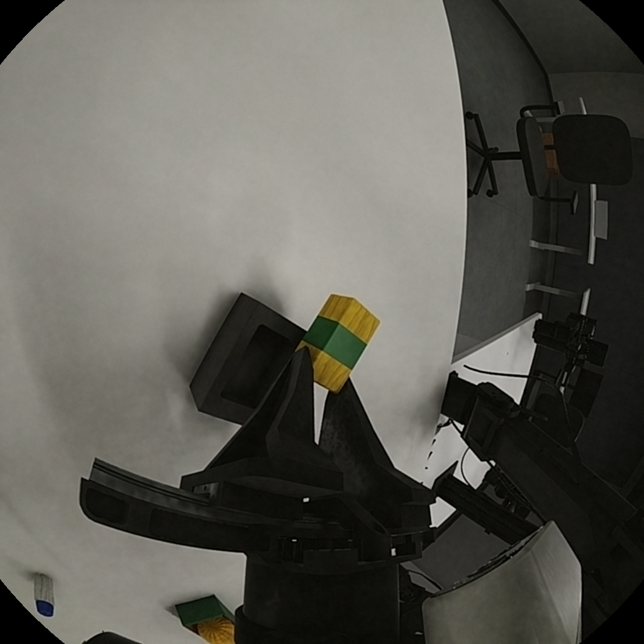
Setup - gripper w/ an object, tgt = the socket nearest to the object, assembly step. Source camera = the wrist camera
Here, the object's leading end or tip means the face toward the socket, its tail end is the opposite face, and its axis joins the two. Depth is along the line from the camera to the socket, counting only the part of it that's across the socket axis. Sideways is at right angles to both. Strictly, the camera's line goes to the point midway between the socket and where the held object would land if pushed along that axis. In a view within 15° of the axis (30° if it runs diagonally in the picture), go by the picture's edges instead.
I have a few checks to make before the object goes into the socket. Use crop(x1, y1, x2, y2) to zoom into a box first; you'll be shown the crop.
crop(190, 220, 440, 470)
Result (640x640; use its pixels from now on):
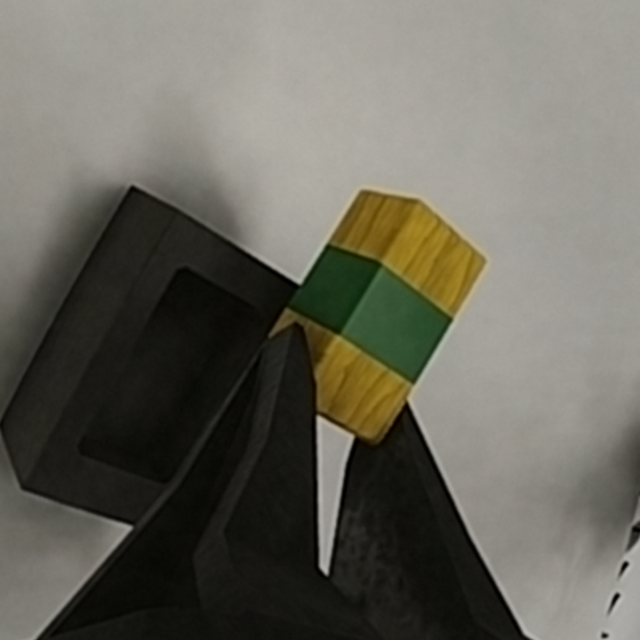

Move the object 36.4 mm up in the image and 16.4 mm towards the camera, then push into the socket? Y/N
No. That move goes the wrong way. Tilt the object's tail end 6 deg away from the camera, pivoting on its leading end. Roll it 3 deg counterclockwise, as seen from its tail end. Move the object 36.4 mm down in the image and 16.4 mm towards the camera. Then slide it straight in.

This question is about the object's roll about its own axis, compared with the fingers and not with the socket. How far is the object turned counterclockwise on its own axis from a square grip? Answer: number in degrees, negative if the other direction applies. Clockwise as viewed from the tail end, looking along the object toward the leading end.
0

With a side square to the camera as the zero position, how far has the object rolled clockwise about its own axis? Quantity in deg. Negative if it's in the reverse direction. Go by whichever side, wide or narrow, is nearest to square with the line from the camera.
9
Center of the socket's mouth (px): [172, 382]
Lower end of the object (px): [343, 302]
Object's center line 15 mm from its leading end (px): [380, 318]
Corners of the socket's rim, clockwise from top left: [180, 263], [269, 314], [168, 486], [73, 452]
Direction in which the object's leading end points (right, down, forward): [-0.50, -0.18, 0.85]
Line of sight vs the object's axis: 34 deg
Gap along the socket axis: 11.1 mm
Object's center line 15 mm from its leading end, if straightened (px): [383, 323]
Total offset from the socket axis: 39.9 mm
